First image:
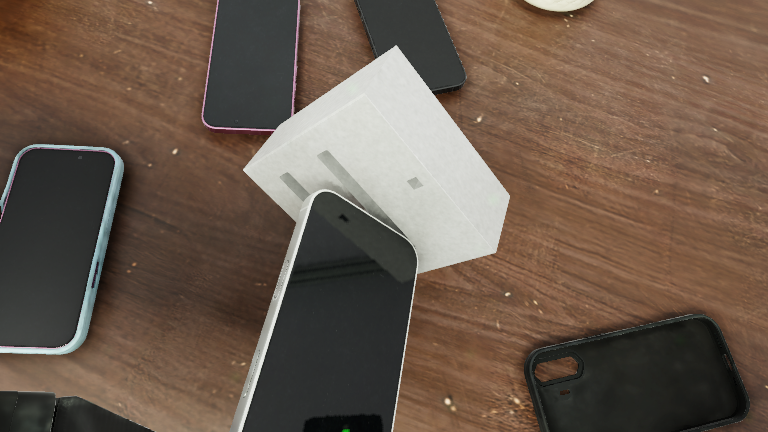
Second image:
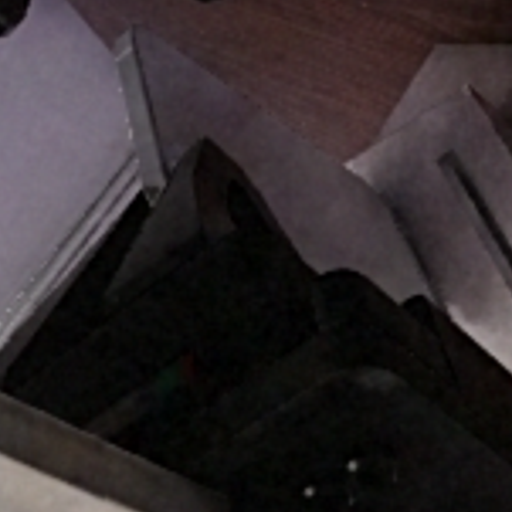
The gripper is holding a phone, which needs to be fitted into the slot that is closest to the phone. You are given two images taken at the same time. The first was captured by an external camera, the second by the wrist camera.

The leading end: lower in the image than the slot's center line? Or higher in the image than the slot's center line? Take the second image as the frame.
higher
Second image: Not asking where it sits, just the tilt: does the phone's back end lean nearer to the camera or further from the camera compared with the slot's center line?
further
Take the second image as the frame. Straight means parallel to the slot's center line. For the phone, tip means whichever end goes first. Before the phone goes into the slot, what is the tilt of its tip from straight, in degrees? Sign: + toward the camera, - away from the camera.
+7.9°
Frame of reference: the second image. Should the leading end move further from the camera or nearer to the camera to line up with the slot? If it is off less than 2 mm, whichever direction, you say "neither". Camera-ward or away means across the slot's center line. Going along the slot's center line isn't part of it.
nearer
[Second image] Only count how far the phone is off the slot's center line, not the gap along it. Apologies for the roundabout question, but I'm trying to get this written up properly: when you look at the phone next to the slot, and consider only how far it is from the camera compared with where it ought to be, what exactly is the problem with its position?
It's too far from the camera
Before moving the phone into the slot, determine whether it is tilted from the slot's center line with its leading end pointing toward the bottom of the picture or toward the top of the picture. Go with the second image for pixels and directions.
down
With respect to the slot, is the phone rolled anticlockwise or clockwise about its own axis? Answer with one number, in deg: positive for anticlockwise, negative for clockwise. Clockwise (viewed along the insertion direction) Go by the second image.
+4.1
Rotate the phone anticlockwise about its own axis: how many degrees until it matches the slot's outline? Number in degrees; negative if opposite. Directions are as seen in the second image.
-4.1
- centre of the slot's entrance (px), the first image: x=368, y=203
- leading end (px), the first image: x=368, y=217
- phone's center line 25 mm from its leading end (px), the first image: x=358, y=259
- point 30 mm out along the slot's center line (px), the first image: x=346, y=244
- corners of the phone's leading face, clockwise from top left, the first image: x=319, y=191, x=328, y=186, x=413, y=241, x=403, y=245
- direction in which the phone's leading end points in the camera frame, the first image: [0.17, -0.82, 0.55]
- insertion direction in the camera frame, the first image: [0.33, -0.68, 0.65]
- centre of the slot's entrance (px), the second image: x=420, y=279
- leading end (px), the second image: x=407, y=268
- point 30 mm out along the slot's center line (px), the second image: x=388, y=274
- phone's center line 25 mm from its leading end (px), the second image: x=374, y=248
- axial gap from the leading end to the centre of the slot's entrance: 7.1 mm
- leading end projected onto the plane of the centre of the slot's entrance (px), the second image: x=414, y=269
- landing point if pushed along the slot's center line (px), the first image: x=373, y=208
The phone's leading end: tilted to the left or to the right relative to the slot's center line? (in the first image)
left
